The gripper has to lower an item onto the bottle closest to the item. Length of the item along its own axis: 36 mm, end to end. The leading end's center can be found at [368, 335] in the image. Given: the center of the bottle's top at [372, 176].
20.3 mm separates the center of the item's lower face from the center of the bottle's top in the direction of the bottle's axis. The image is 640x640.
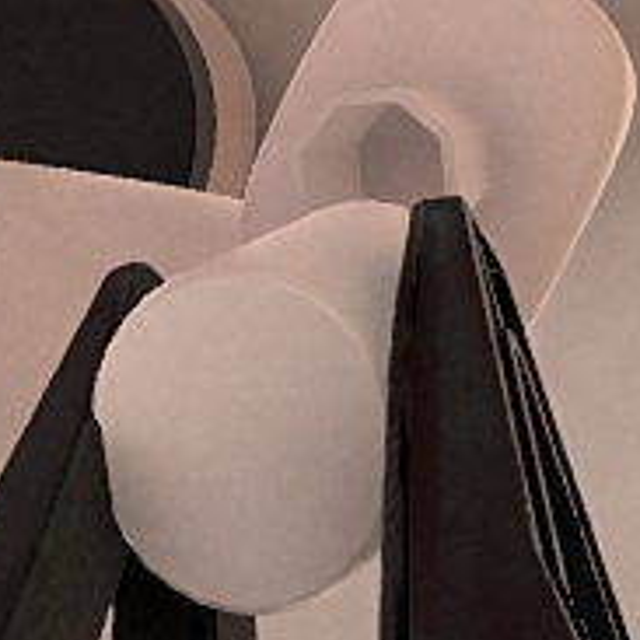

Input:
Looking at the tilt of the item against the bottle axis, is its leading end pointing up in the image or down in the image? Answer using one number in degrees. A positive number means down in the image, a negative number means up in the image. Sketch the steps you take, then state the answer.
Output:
Leading end at [368, 335]
30 mm back along its center line: [266, 417]
If it were straight, that would be at [290, 401]
The difference has a component of 17.1 px down in the image
At about 13.63 px/mm, that's 17.1 / 13.63 = 1.3 mm
Its tail end leans asin(1.3 / 30) = 2° that way, so its leading end points up in the image
Final answer: -2

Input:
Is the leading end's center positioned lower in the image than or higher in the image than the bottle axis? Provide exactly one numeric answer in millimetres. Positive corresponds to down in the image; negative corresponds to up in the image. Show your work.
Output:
Leading end at [368, 335], bottle at [372, 176]
Gap along the axis ≈ 20.3 mm
Pushed straight on, it lands at [404, 304]
Its miss has a component of 128.1 px down in the image
Scale that way ≈ 9.04 px/mm
Offset = 128.1 / 9.04 = 14.2 mm
Final answer: 14.2

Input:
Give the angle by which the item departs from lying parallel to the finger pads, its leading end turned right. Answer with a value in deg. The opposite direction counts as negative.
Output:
2

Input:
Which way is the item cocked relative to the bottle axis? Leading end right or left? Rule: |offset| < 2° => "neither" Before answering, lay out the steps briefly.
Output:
Leading end at [368, 335]
30 mm back along its center line: [266, 417]
If it were straight, that would be at [290, 401]
The difference has a component of 24.3 px left
At about 12.52 px/mm, that's 24.3 / 12.52 = 1.9 mm
Its tail end leans asin(1.9 / 30) = 4° that way, so its leading end points right
Final answer: Right

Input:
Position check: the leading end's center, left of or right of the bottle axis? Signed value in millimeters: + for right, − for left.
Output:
3.7

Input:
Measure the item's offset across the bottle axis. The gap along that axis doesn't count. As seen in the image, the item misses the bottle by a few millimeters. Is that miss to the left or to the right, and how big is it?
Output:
To the right, 3.7 mm
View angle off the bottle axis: 12°
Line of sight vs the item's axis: 19°
